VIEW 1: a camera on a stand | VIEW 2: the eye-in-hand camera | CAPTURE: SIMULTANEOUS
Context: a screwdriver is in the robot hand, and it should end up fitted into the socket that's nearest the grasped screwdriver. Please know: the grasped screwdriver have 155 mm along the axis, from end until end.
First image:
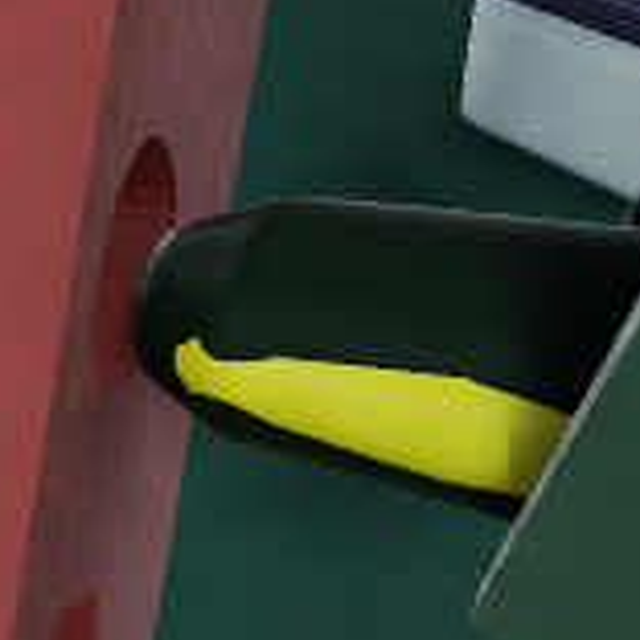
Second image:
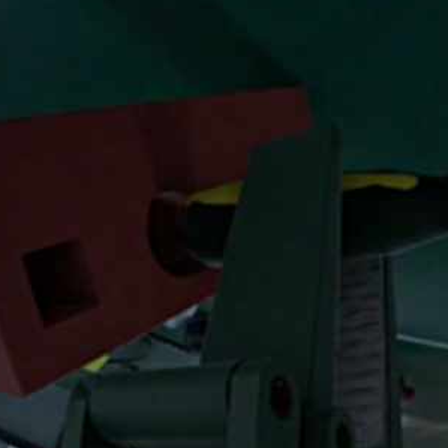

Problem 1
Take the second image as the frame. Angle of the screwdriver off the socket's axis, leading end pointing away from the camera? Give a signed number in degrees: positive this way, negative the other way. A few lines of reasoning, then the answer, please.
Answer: Leading end at (186, 228)
50 mm back along its center line: (341, 216)
If it were straight, that would be at (332, 201)
The difference has a component of 6.6 px further from the camera
At about 1.89 px/mm, that's 6.6 / 1.89 = 3.5 mm
Its rear end leans asin(3.5 / 50) = 4° that way, so its leading end points nearer to the camera
Final answer: -4
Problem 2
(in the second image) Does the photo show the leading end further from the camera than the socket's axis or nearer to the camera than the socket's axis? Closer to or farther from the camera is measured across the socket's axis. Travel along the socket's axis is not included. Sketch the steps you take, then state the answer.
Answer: The second image: leading end at (186, 228), socket at (179, 235)
The first image: leading end at (147, 297), socket at (136, 269)
Let g be the gap along the axis, d the offset away from the second image's camera, and s the offset downward in the second image
s ≈ -1.7 mm
In the second image it looks 2.4 mm out along the axis: 0.72 g + 0.7 d = 2.4
In the first image it looks 2.6 mm across the axis (down is positive): 0.99 d - 0.14 s = 2.6
Solving: g = 1.0 mm, d = 2.4 mm
Final answer: further
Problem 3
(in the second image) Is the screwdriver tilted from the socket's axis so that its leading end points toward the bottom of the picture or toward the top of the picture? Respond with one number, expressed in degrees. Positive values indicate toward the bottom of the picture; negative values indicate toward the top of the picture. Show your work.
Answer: Leading end at (186, 228)
50 mm back along its center line: (341, 216)
If it were straight, that would be at (332, 201)
The difference has a component of 16.7 px toward the bottom of the picture
At about 3.99 px/mm, that's 16.7 / 3.99 = 4.2 mm
Its rear end leans asin(4.2 / 50) = 5° that way, so its leading end points toward the top of the picture
Final answer: -5
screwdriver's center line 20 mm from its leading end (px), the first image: (383, 343)
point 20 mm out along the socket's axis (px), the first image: (379, 299)
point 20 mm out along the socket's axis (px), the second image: (230, 226)
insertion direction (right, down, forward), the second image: [-0.85, 0.23, 0.47]
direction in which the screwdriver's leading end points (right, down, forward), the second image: [-0.90, 0.14, 0.42]
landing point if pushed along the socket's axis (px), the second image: (183, 228)
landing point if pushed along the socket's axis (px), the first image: (135, 295)
